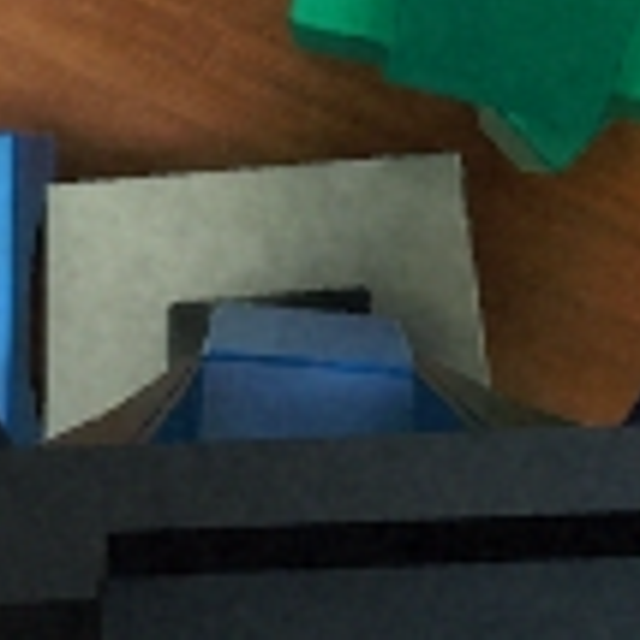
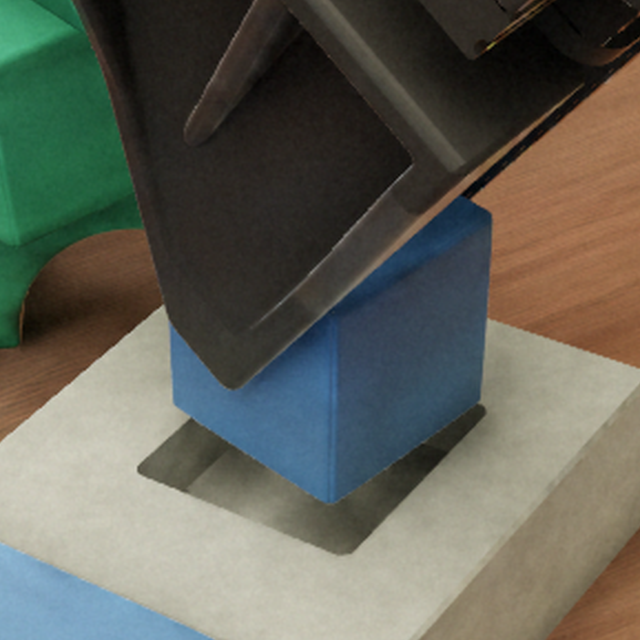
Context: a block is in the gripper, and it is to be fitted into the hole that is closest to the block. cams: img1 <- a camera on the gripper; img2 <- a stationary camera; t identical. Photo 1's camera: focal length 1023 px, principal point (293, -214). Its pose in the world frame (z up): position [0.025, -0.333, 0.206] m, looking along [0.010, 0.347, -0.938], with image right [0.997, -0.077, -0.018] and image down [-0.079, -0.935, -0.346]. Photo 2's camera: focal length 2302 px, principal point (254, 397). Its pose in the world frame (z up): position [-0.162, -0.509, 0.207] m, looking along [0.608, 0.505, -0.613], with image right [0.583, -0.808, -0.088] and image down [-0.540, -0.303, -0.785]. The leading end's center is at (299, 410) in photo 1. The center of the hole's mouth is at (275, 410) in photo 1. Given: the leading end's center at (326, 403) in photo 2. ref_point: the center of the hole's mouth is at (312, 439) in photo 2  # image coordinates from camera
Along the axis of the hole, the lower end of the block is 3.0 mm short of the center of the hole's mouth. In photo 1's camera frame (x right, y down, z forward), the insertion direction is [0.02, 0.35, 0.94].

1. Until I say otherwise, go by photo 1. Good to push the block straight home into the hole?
No. Tilt the block's rear end 5 degrees toward the top of the picture, pivoting on its leading end. Turn it 9 degrees anticlockwise, as seen from its rear end. Move the block 0.0039 m to the left. Then push it straight in.
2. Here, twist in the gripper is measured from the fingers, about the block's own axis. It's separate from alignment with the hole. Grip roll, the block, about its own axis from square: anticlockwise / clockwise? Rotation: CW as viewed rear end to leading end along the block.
Clockwise
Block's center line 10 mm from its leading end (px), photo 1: (300, 433)
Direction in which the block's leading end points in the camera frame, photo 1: [-0.01, 0.27, 0.96]
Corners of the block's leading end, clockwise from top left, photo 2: (166, 405), (323, 306), (486, 401), (330, 511)
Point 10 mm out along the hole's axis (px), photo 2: (306, 377)
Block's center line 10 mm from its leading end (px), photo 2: (327, 342)
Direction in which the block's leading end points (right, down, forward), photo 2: [0.01, 0.77, 0.64]
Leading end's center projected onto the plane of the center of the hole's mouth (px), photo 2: (328, 422)
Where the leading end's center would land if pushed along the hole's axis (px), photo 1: (300, 406)
